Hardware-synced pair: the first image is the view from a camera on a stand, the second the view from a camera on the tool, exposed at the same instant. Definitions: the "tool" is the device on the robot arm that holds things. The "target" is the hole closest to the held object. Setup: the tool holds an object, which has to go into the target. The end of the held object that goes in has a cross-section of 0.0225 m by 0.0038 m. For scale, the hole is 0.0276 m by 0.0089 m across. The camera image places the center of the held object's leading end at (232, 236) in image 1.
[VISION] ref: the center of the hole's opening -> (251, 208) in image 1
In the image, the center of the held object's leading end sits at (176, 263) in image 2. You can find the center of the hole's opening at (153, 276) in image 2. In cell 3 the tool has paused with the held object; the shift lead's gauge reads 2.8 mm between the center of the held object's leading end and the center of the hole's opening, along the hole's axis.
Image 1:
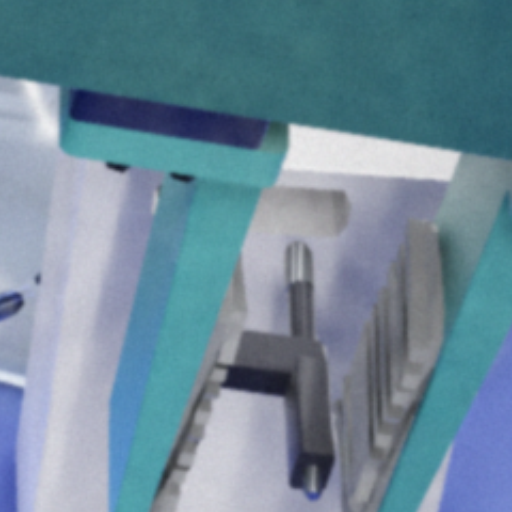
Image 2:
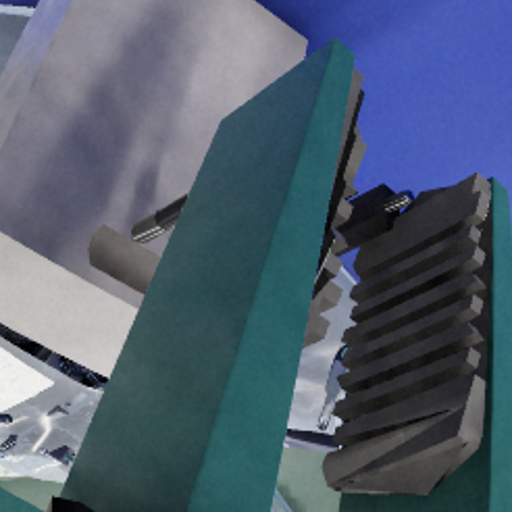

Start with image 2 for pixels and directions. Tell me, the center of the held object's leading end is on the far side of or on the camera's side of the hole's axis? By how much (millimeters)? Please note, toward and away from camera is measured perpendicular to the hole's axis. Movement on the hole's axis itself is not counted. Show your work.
Image 2: leading end at (176, 263), hole at (153, 276)
Image 1: leading end at (232, 236), hole at (251, 208)
Let g be the gap along the axis, d the offset away from image 2's camera, and s the offset downward in image 2
s ≈ 0.0 mm
In image 2 it looks 4.8 mm out along the axis: 0.61 g + 0.79 d = 4.8
In image 1 it looks -3.0 mm across the axis (right is positive): -0.77 d - 0.64 s = -3.0
Solving: g = 2.8 mm, d = 3.9 mm
=> Far side, 3.9 mm
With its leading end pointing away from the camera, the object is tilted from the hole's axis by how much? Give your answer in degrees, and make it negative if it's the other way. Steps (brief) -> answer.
If it were straight, the object would be seen about 39° from end-on
It's seen about 40° from end-on
Its back end leans 40 - 39 = 1° away from the camera, so its leading end points towards the camera
=> -1
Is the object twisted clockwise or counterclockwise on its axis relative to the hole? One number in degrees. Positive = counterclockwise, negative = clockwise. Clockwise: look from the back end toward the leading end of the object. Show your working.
Across its leading end, its midline runs from (128, 230) to (222, 295)
Matched to the hole, that would run from (126, 235) to (224, 290)
So it's rolled about 6° clockwise
=> -6
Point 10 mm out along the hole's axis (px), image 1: (255, 256)
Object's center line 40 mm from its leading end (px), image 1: (242, 437)
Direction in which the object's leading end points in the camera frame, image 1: [-0.07, -0.69, 0.72]
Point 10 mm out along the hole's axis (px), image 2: (184, 260)
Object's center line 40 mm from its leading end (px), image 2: (324, 184)
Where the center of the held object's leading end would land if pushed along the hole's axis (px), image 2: (168, 268)
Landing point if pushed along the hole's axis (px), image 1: (231, 223)
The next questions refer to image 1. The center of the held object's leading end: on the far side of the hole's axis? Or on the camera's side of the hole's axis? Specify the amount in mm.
Far side, 2.6 mm
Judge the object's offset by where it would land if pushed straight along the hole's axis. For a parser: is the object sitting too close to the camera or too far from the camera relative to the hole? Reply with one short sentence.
It is too far from the camera.
